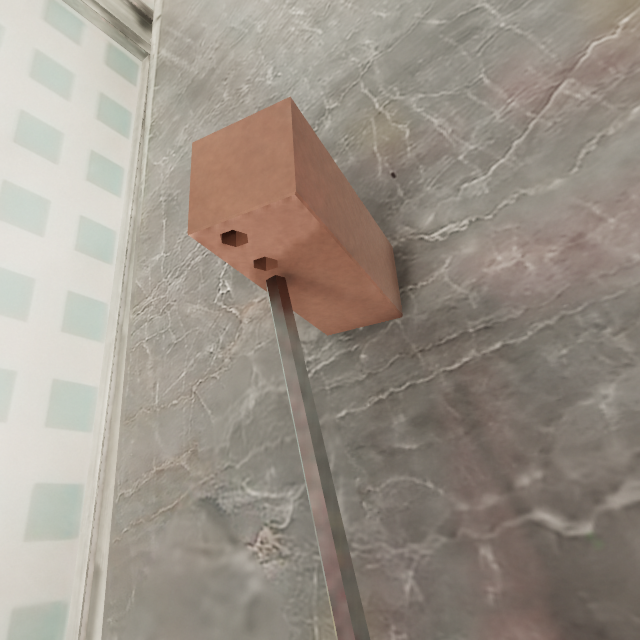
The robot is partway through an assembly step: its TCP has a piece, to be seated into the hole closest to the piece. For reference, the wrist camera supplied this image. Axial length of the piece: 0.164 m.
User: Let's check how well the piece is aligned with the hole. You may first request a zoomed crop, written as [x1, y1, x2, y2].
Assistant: [190, 230, 360, 400]
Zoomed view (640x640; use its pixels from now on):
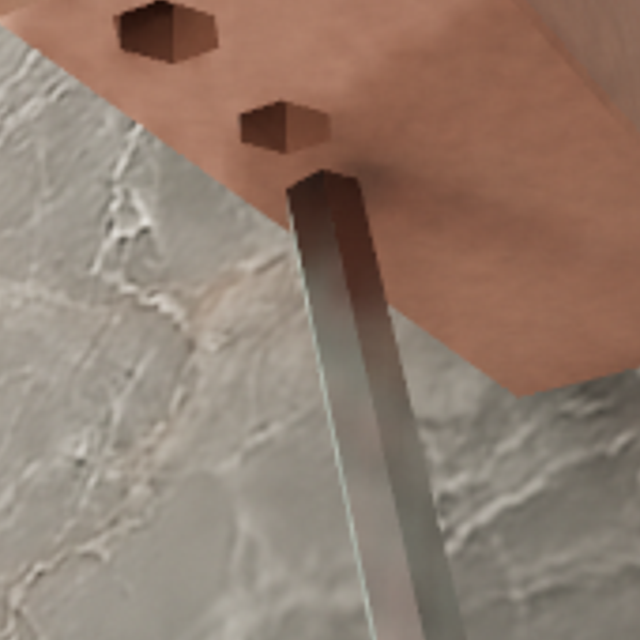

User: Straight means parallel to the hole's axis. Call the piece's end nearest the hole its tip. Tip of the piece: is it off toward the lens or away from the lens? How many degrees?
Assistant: Away from the lens, 15.1°

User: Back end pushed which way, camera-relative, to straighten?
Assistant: Away from the camera.

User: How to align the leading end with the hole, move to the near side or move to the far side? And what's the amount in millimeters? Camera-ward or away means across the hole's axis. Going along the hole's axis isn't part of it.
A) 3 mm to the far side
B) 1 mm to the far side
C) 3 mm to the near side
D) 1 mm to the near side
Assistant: C

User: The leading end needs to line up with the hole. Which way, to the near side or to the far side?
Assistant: near side

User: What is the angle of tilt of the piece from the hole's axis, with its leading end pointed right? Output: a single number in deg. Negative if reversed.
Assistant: -7.4

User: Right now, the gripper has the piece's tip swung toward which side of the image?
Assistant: Left

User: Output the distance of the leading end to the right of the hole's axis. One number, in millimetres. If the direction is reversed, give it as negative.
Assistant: 2

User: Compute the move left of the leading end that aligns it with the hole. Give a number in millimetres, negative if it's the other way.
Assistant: 2
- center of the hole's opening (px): (284, 127)
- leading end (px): (323, 198)
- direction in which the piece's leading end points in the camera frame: [-0.21, -0.76, 0.61]
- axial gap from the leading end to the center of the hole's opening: 3 mm
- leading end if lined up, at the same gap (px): (285, 171)
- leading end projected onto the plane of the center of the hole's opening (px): (321, 155)
